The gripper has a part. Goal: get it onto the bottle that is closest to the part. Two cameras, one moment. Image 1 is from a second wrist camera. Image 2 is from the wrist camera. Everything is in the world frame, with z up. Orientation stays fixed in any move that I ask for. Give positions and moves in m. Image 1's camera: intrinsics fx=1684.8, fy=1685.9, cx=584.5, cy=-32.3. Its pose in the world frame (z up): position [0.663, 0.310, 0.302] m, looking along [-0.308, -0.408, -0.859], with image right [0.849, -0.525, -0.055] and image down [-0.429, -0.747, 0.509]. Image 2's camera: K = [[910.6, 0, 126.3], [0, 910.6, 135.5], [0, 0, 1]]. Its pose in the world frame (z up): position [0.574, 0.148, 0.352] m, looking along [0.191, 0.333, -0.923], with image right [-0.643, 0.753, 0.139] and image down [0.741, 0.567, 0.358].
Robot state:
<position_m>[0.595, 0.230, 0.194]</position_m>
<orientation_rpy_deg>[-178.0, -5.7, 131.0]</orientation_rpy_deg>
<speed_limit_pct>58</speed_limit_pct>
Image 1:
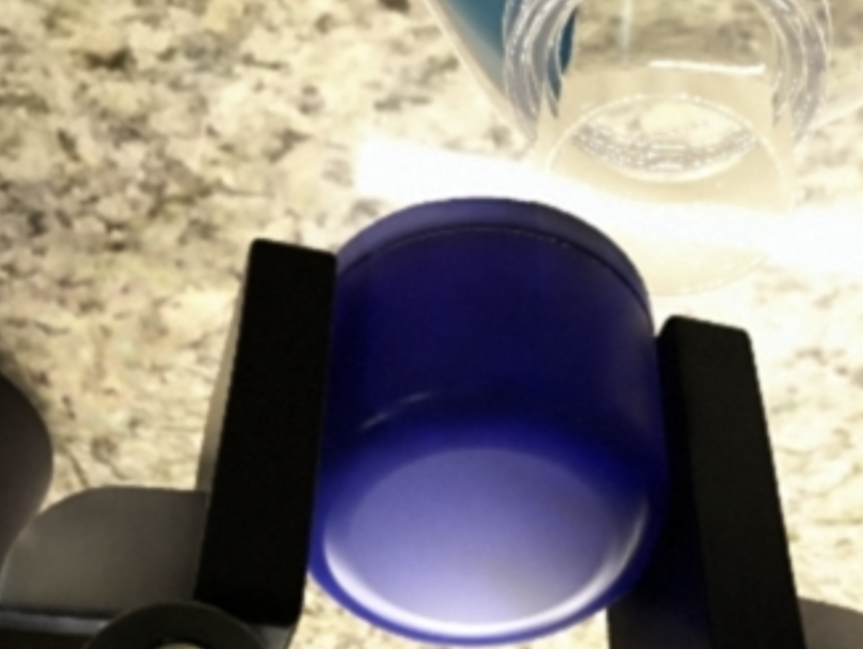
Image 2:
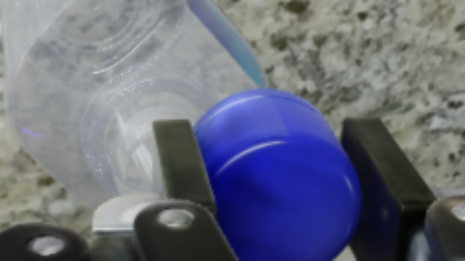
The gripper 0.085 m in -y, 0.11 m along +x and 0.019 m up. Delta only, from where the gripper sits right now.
[0.110, -0.085, 0.019]
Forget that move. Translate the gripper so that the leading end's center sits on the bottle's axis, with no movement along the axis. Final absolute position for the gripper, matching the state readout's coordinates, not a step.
[0.611, 0.225, 0.194]
